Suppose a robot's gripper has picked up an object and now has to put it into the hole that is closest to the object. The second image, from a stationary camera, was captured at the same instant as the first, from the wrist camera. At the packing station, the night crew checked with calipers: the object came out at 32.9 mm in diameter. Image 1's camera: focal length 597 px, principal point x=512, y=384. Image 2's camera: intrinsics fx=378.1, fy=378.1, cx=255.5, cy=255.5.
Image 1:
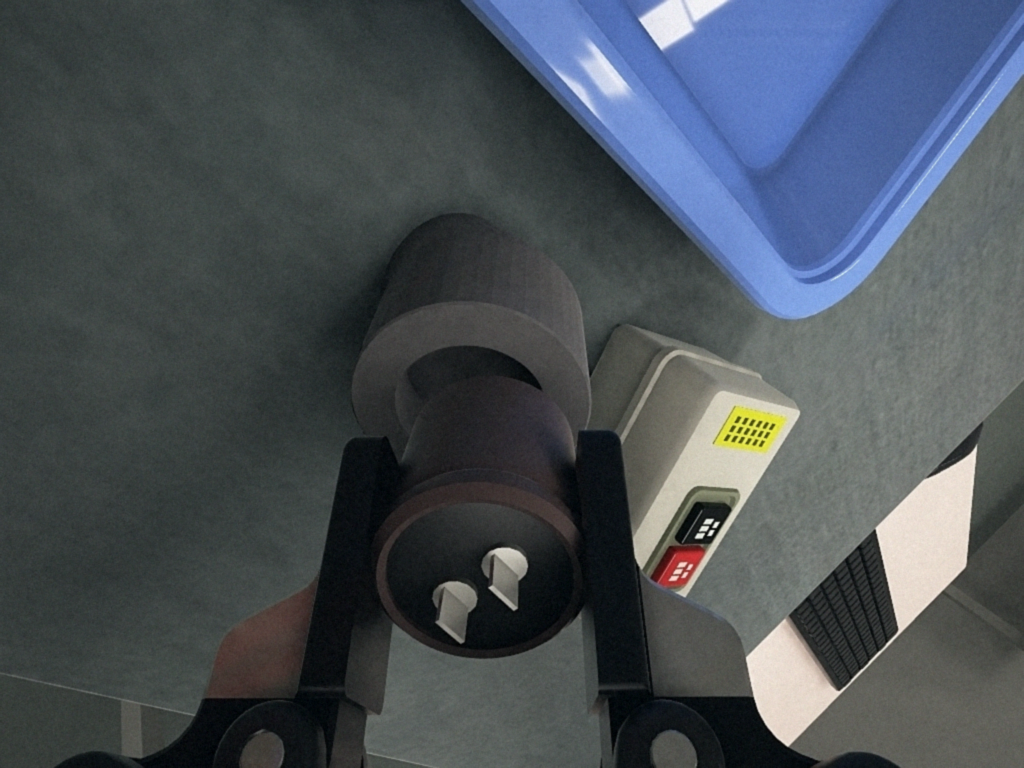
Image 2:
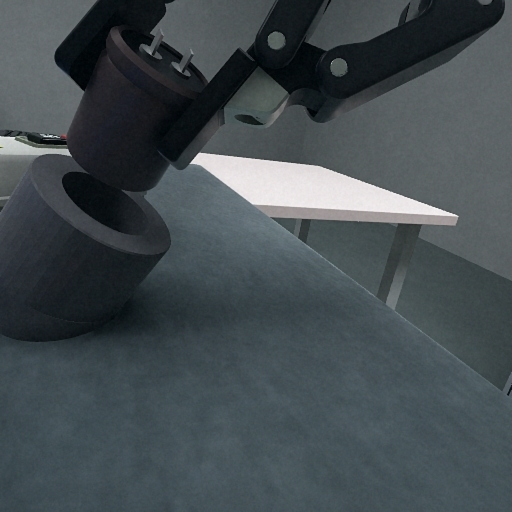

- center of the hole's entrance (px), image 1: x=470, y=408
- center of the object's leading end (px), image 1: x=492, y=446
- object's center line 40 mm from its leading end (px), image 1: x=478, y=588
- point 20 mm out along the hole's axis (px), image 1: x=461, y=472
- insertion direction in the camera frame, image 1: [0.03, -0.61, 0.79]
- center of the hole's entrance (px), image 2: x=108, y=203
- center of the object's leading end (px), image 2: x=114, y=159
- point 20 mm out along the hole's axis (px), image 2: x=139, y=160
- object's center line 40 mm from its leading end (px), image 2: x=168, y=56
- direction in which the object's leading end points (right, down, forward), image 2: [-0.59, 0.64, 0.50]
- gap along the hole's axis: 15 mm
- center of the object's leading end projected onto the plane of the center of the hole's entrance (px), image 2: x=92, y=192
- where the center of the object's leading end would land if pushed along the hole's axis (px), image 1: x=496, y=399
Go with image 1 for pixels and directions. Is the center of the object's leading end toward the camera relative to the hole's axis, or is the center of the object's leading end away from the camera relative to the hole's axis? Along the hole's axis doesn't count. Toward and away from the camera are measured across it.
toward
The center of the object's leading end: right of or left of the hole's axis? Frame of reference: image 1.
right
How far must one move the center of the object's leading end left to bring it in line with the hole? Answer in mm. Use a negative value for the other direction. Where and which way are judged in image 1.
6
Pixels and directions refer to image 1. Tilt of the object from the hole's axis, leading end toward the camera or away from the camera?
away
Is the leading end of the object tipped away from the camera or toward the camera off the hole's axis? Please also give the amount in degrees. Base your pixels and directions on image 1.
away, 13°
